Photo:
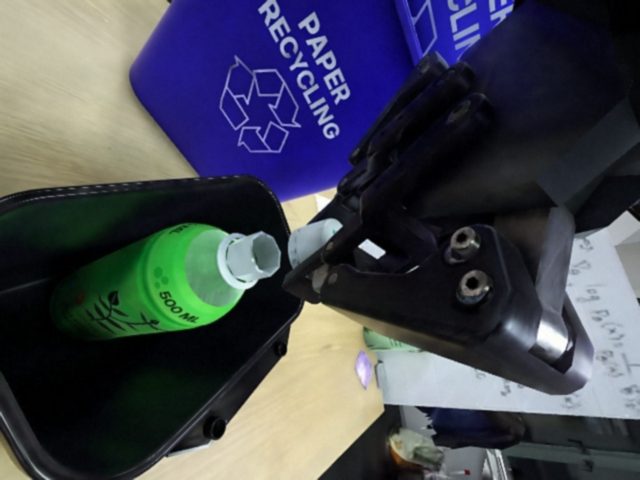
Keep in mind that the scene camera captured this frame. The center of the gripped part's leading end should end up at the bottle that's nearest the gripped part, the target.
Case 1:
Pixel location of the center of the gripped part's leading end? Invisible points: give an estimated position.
[305, 255]
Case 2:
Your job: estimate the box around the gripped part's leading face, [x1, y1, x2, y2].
[287, 228, 321, 283]
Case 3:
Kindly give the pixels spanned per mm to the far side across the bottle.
1.3
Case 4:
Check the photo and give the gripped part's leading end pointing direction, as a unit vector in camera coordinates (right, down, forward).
[-0.83, 0.24, 0.51]
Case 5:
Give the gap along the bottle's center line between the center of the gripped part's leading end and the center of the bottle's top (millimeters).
18.1 mm
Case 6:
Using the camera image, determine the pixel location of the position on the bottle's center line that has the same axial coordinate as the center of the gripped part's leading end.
[293, 245]
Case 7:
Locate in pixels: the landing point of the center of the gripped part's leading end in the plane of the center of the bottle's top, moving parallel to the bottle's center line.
[279, 262]
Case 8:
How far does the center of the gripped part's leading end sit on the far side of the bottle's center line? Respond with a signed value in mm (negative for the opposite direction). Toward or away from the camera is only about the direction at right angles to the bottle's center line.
8.8
